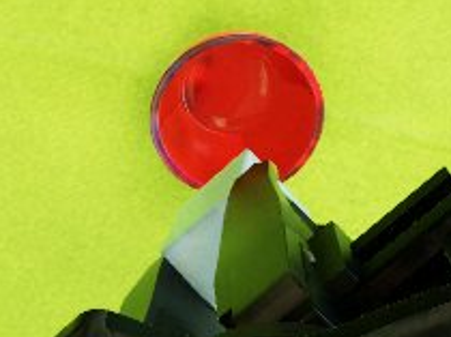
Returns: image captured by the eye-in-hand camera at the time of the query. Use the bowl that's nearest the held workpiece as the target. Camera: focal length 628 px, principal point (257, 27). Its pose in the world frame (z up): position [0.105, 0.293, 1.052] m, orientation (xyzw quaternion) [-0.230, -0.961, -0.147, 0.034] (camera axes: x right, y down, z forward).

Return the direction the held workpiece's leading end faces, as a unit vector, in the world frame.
[-0.12, 0.19, -0.97]
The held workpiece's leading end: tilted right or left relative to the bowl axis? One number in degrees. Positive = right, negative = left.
+10
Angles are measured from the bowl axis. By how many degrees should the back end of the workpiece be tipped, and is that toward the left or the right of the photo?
10°, toward the right.
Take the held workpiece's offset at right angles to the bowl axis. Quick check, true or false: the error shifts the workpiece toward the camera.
False
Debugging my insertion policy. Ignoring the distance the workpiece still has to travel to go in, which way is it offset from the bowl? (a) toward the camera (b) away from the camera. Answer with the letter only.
b
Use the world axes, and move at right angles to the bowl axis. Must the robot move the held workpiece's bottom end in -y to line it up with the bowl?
yes
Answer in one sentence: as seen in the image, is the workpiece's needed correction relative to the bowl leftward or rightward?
Its needed correction is rightward.
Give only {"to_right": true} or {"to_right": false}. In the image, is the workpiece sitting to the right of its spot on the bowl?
{"to_right": false}
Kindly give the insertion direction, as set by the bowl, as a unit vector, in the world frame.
[0.00, 0.00, -1.00]
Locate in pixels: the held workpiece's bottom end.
(244, 210)
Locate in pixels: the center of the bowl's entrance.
(239, 119)
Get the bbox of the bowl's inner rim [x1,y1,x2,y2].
[158, 43, 316, 189]
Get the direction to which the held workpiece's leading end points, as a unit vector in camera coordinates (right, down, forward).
[0.06, -0.15, 0.99]
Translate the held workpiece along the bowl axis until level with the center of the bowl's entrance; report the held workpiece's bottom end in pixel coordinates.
(237, 178)
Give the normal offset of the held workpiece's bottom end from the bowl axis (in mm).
17.7 mm
